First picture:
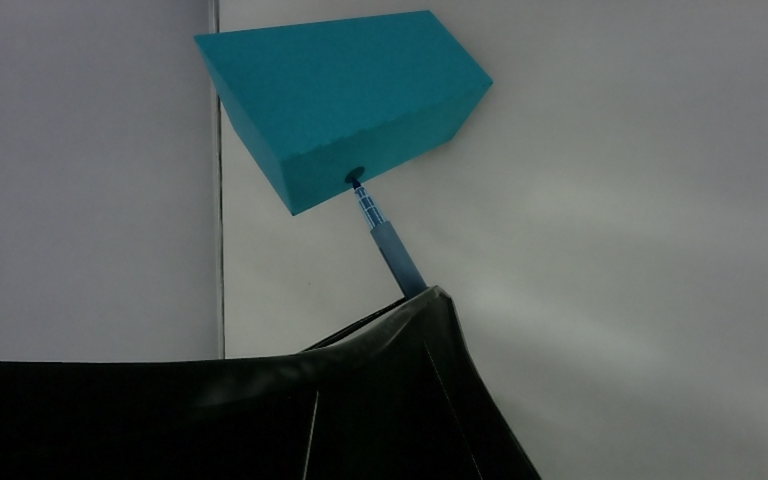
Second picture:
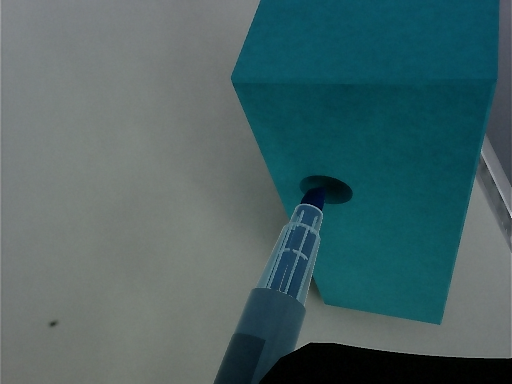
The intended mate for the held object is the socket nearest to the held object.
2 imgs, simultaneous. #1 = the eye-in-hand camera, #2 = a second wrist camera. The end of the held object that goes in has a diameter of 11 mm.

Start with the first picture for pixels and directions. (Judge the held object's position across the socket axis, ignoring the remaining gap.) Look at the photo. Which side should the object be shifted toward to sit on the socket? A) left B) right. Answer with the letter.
B
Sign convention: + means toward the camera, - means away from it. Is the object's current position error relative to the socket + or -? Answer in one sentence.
The error is -.
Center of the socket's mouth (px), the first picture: (354, 175)
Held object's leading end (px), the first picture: (352, 178)
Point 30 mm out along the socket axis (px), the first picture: (391, 224)
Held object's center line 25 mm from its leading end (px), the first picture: (377, 223)
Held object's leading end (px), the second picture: (317, 188)
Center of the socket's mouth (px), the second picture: (325, 190)
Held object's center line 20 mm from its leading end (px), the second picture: (289, 269)
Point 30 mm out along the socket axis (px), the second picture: (295, 327)
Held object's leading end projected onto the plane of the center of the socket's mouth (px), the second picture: (318, 186)
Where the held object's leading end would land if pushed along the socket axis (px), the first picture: (352, 178)
